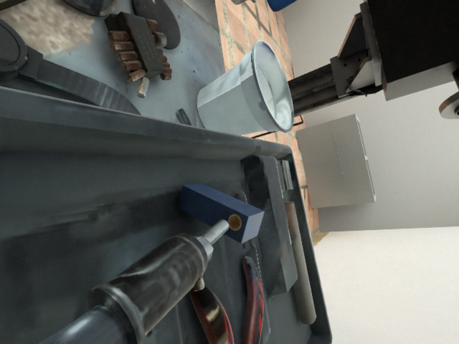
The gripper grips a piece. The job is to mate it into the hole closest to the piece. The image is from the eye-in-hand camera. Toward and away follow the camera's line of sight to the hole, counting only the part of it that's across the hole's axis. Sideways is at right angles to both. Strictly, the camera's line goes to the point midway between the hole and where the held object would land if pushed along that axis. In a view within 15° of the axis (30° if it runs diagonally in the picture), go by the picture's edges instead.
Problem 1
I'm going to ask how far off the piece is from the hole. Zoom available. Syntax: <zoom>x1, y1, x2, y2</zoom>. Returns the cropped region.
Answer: <zoom>170, 190, 270, 290</zoom>
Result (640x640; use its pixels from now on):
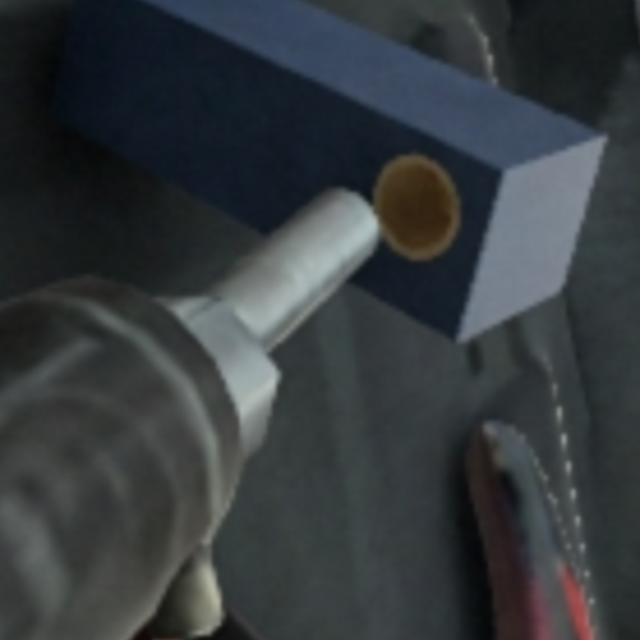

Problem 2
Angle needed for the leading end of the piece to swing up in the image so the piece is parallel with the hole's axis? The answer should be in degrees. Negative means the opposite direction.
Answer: -13

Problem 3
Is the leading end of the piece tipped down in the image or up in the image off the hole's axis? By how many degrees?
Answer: up, 13°

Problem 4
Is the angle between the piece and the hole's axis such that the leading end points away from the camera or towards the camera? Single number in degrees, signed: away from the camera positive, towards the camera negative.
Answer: 0

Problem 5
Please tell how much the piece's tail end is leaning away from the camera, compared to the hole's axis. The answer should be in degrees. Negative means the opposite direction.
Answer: 0

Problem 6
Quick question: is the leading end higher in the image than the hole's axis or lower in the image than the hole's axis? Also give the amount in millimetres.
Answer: higher, 0.9 mm

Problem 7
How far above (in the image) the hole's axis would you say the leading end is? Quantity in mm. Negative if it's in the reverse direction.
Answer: 0.9

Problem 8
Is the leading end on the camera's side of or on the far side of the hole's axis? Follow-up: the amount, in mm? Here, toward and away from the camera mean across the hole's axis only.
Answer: camera's side, 2.1 mm

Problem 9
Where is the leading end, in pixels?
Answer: (348, 221)

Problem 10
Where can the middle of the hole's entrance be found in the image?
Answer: (415, 206)

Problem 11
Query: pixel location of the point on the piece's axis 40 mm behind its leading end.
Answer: (89, 441)

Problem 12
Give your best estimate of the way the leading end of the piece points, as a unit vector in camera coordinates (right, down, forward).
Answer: [0.46, -0.22, 0.86]

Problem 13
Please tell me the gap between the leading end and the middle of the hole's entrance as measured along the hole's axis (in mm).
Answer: 14.9 mm

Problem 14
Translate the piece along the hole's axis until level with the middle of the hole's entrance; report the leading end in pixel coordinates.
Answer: (428, 193)
